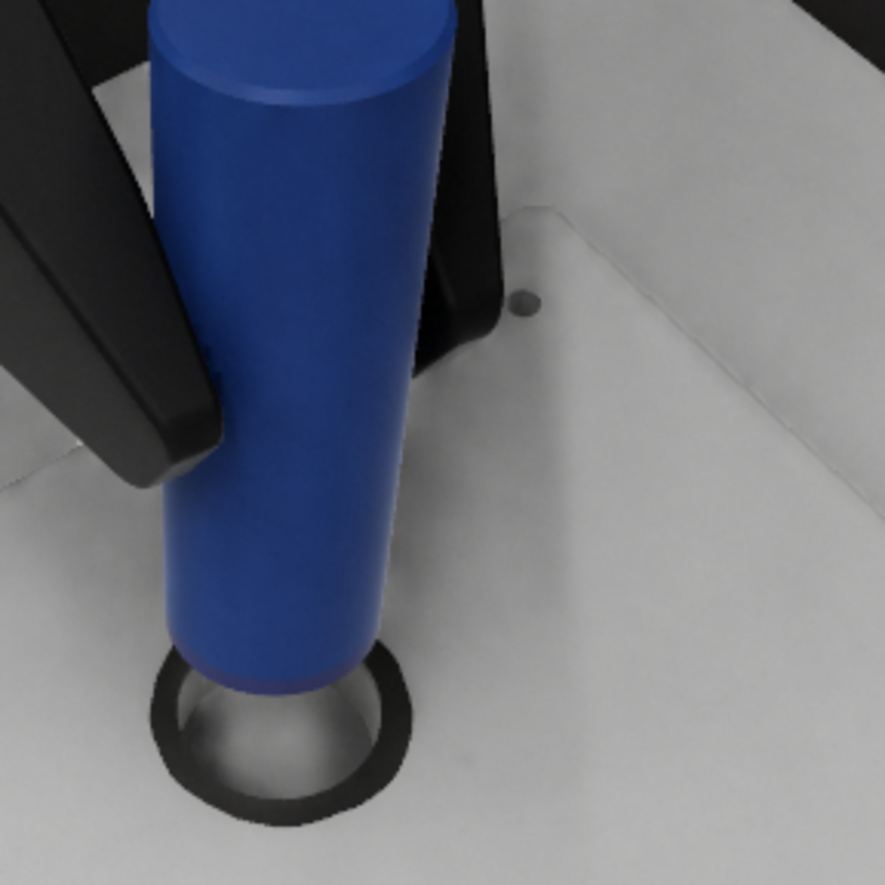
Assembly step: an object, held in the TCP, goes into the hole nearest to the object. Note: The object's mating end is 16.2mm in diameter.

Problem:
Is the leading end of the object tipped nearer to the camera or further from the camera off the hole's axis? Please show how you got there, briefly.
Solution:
If it were straight, the object would be seen about 33° from end-on
It's seen about 40° from end-on
Its tail end leans 40 - 33 = 7° further from the camera, so its leading end points nearer to the camera
Final answer: Nearer
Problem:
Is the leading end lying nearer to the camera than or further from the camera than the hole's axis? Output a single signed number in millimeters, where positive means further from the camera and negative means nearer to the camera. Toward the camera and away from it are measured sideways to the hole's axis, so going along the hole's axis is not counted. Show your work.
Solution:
Leading end at [272, 614], hole at [278, 708]
Gap along the axis ≈ 16.8 mm
Pushed straight in, it lands at [265, 723]
Its miss has a component of 15.9 px nearer to the camera
Scale that way ≈ 10.38 px/mm
Offset = 15.9 / 10.38 = 1.5 mm
Final answer: -1.5
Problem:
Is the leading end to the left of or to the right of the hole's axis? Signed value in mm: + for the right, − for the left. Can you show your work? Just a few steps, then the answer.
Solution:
Leading end at [272, 614], hole at [278, 708]
Gap along the axis ≈ 16.8 mm
Pushed straight in, it lands at [265, 723]
Its miss has a component of 12.2 px to the left
Scale that way ≈ 11.96 px/mm
Offset = 12.2 / 11.96 = 1.0 mm
Final answer: -1.0
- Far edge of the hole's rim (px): [284, 622]
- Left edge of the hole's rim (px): [176, 701]
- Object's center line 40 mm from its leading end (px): [296, 158]
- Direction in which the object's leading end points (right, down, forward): [0.03, 0.58, 0.82]
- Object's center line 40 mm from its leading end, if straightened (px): [296, 220]
